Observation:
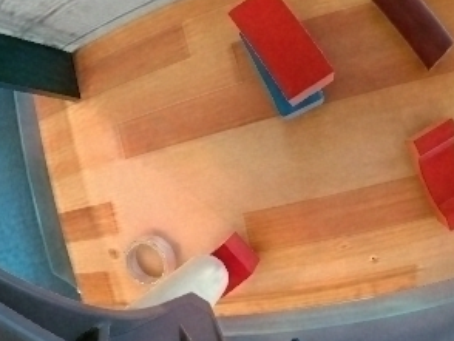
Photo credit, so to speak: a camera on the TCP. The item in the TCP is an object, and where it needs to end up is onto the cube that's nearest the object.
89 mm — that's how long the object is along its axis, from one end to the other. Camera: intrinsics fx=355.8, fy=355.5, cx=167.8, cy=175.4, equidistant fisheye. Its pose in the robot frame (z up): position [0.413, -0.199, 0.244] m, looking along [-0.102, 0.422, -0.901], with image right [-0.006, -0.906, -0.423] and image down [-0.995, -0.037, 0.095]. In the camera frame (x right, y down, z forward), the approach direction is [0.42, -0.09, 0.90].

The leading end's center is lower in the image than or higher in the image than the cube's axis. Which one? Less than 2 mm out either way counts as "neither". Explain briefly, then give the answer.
Leading end at [205, 276], cube at [222, 271]
Gap along the axis ≈ 19.2 mm
Pushed straight on, it lands at [215, 266]
Its miss has a component of 4.3 px toward the top of the picture
Scale that way ≈ 1.41 px/mm
Offset = 4.3 / 1.41 = 3.0 mm
Answer: Higher
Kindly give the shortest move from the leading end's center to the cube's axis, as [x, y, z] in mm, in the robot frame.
[-3.1, -5.3, 0.0]
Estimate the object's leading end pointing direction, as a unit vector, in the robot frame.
[-0.07, 0.06, -1.00]
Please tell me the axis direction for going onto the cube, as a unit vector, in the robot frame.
[0.00, 0.00, -1.00]
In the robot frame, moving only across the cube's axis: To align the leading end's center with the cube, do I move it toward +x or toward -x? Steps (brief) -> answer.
Move to the right ≈ 5.3 mm, along [-0.01, -1.00, 0.00]
Move toward the bottom of the picture ≈ 3.0 mm, along [-1.00, 0.01, 0.00]
x: 5.3 × -0.01 + 3.0 × -1.0 = -3.1 mm
Answer: -x
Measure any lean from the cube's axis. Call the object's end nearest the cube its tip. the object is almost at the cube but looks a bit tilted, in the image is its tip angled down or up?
its tip is angled down.
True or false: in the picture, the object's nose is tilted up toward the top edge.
False
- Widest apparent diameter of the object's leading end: 47 px
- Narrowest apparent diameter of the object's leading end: 43 px
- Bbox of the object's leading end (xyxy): [183, 253, 228, 298]
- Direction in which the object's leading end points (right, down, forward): [0.37, -0.03, 0.93]
